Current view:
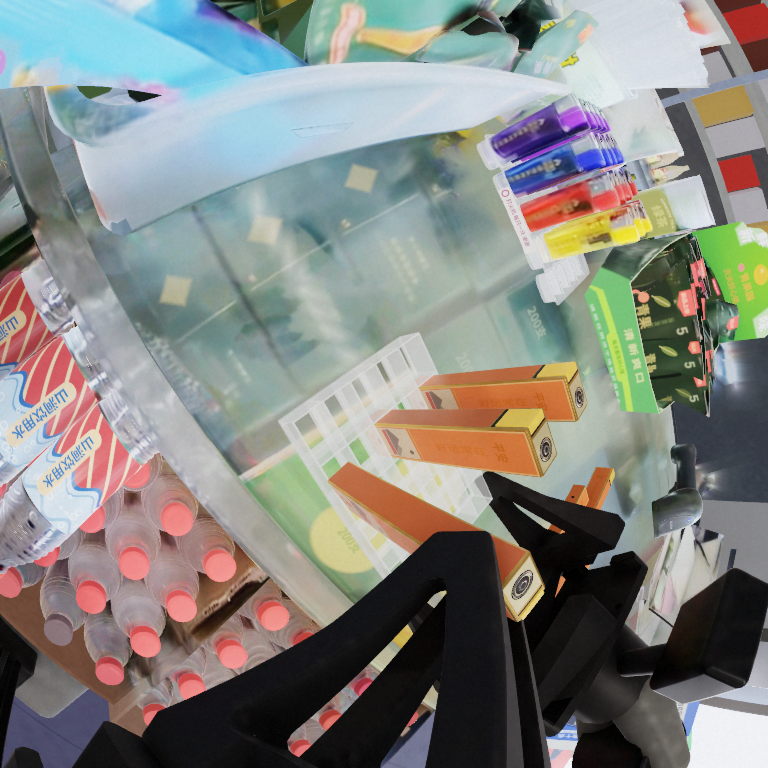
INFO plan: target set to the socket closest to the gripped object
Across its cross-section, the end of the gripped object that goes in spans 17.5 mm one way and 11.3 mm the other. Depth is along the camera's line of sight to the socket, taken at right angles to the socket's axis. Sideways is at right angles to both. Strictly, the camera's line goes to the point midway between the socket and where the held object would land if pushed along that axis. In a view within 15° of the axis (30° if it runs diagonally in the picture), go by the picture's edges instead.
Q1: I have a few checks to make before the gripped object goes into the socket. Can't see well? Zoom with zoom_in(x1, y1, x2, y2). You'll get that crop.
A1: zoom_in(280, 400, 450, 570)
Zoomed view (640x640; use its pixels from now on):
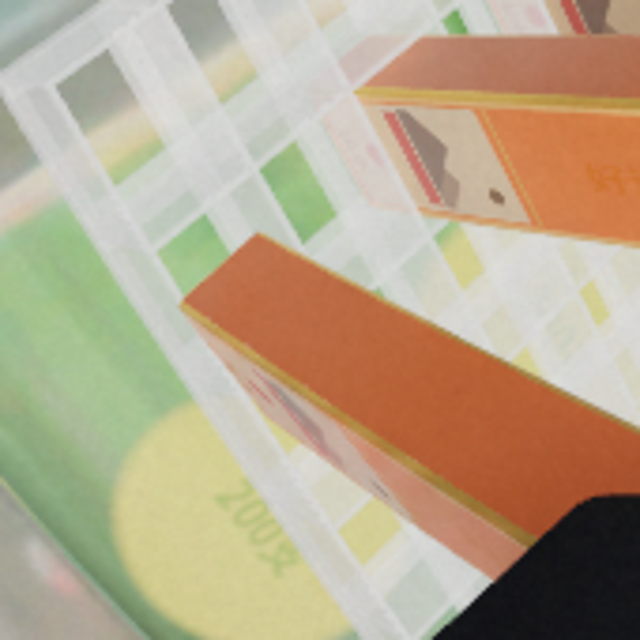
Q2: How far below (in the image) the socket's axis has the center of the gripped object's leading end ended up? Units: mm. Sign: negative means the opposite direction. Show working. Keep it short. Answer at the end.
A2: Leading end at (262, 325), socket at (250, 285)
Gap along the axis ≈ 3.0 mm
Pushed straight in, it lands at (246, 320)
Its miss has a component of 33.9 px toward the bottom of the picture
Scale that way ≈ 9.85 px/mm
Offset = 33.9 / 9.85 = 3.4 mm
So: +3.4
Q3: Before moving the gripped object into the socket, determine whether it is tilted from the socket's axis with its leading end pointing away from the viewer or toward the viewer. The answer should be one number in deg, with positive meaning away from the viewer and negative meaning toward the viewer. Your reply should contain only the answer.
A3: +1
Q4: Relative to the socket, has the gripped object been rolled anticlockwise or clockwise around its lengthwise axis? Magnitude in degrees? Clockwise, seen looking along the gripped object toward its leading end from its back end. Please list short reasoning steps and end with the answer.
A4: Across its leading end, its midline runs from (221, 363) to (303, 287)
Matched to the socket, that would run from (218, 358) to (306, 292)
So it's rolled about 7° anticlockwise
So: anticlockwise, 7°
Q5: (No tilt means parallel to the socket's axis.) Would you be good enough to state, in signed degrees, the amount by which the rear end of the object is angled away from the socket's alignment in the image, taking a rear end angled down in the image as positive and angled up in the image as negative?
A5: +8°
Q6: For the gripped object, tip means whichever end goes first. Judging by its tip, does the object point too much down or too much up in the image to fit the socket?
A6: up
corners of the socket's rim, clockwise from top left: (156, 252), (253, 174), (336, 315), (247, 394)
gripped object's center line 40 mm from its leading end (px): (504, 477)
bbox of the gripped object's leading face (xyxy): [172, 226, 346, 419]
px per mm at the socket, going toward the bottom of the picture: 9.9
